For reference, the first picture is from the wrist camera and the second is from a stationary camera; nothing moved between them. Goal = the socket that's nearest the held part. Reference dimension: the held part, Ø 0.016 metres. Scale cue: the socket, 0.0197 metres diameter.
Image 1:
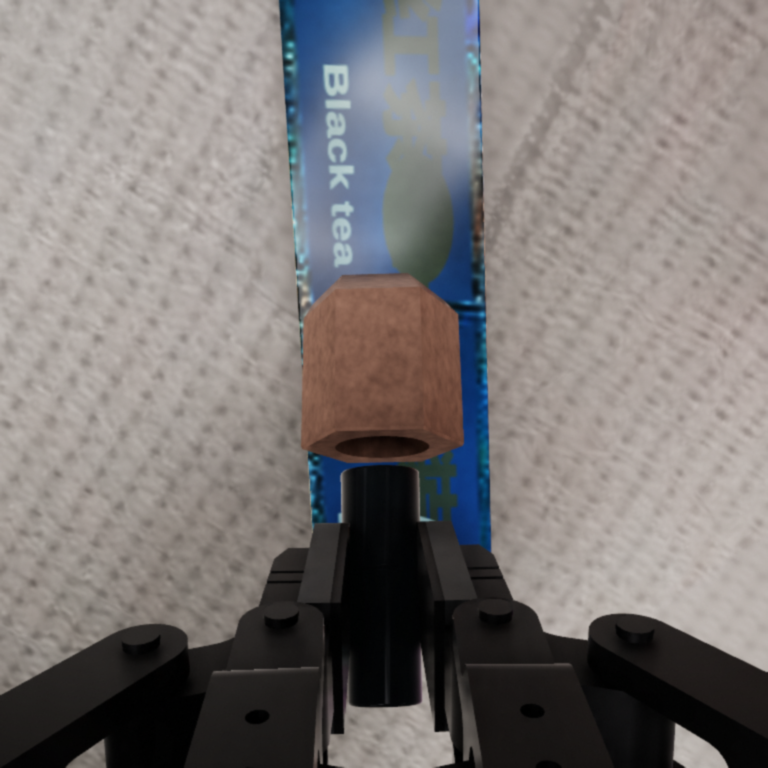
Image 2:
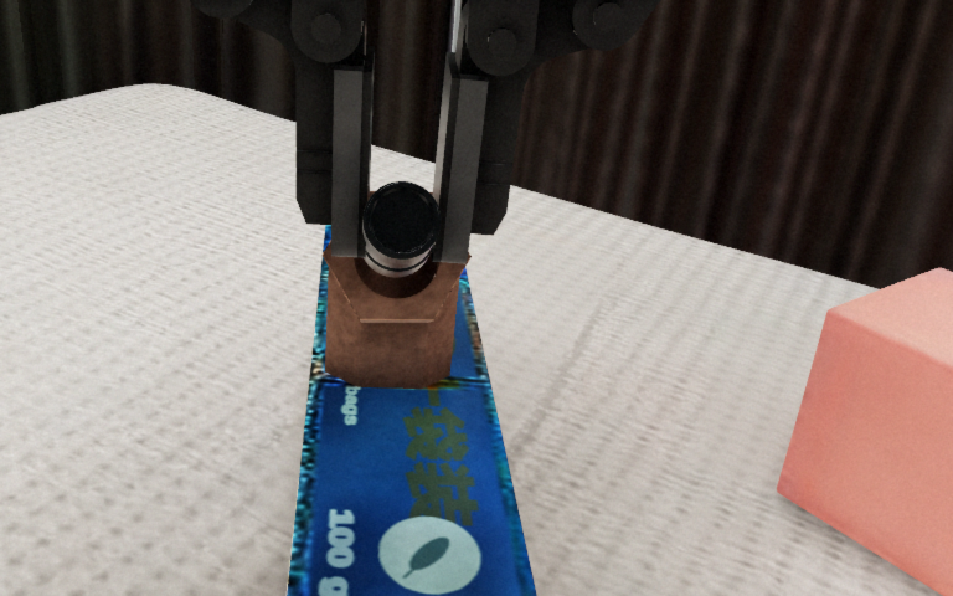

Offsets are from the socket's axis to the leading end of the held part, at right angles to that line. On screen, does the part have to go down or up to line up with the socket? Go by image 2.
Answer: Down
